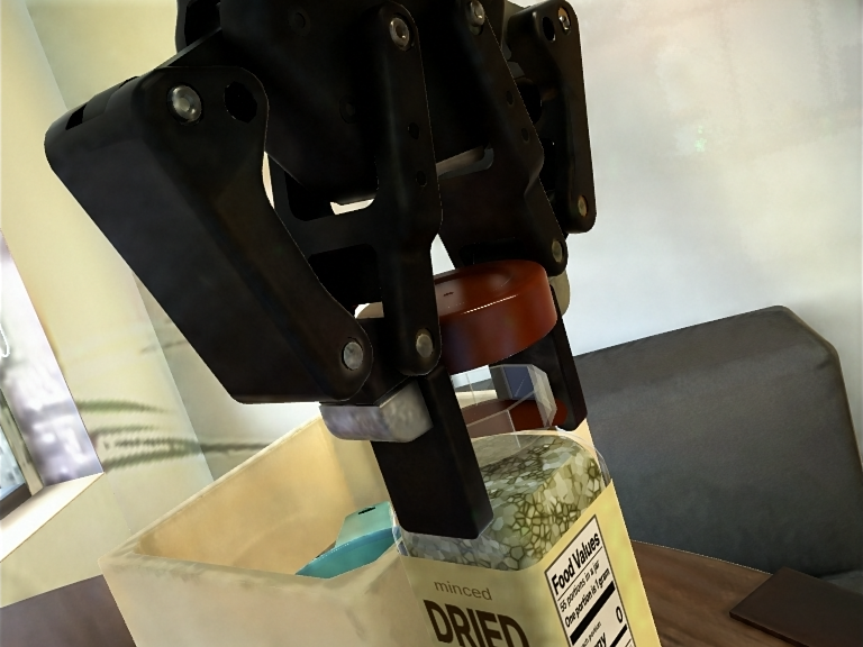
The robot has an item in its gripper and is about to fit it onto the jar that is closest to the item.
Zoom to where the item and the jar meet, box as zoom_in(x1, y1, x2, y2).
zoom_in(340, 270, 650, 580)
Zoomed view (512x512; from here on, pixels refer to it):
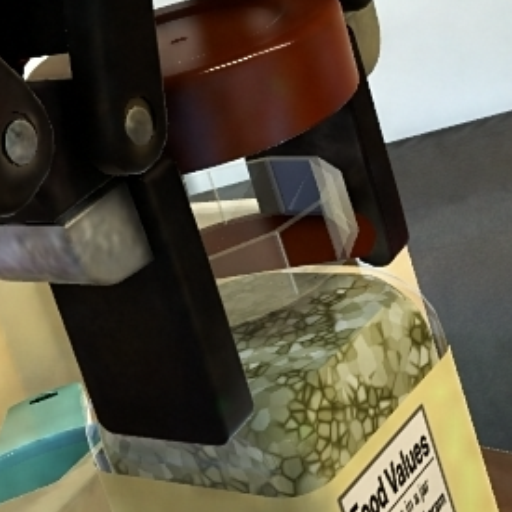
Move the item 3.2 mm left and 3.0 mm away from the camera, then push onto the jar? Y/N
No. Tilt the item's top 3 deg away from the camera, pivoting on its bottom. Then make that move, and guide it straight on.
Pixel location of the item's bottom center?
x=200, y=117
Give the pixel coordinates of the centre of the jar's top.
x=207, y=210
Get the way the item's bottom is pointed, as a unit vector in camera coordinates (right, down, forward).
[0.28, 0.92, 0.26]
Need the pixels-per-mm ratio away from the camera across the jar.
2.2
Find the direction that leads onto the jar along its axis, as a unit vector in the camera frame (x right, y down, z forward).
[0.32, 0.92, 0.21]
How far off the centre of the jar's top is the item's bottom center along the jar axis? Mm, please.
14.0 mm
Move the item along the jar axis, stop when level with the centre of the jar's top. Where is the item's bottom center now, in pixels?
x=231, y=209
